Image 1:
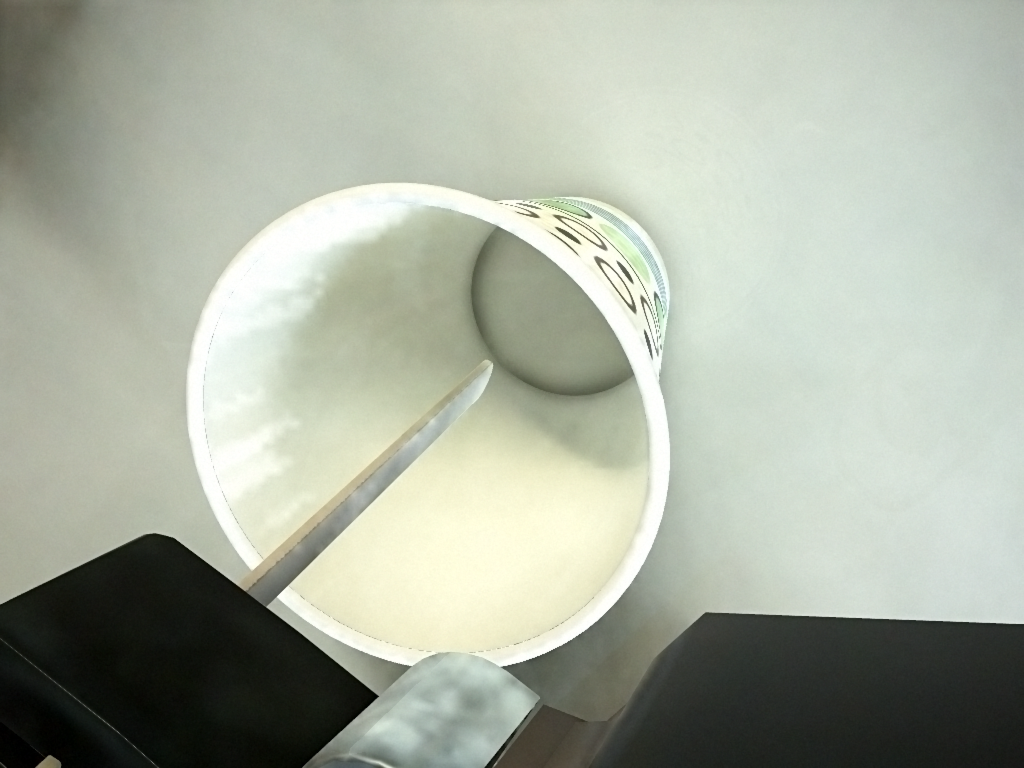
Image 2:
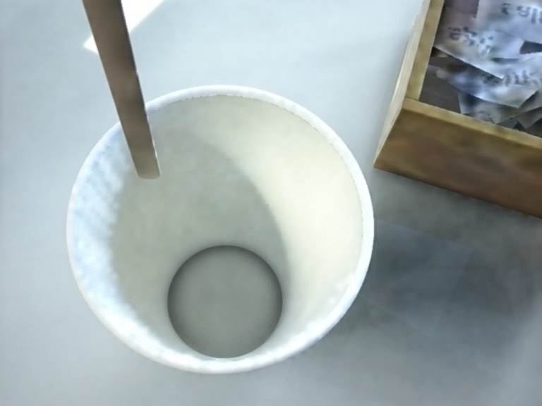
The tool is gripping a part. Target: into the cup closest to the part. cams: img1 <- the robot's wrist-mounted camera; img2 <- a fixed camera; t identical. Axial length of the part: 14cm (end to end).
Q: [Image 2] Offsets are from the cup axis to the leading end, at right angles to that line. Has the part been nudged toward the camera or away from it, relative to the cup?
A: Away from it
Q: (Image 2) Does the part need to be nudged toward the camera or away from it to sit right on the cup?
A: Toward it
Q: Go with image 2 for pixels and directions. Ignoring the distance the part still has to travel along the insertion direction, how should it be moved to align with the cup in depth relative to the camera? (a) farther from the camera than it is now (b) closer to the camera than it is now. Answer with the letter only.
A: b
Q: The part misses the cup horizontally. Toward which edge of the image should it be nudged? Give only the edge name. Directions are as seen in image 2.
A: right
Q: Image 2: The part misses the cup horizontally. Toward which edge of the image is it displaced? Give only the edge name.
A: left
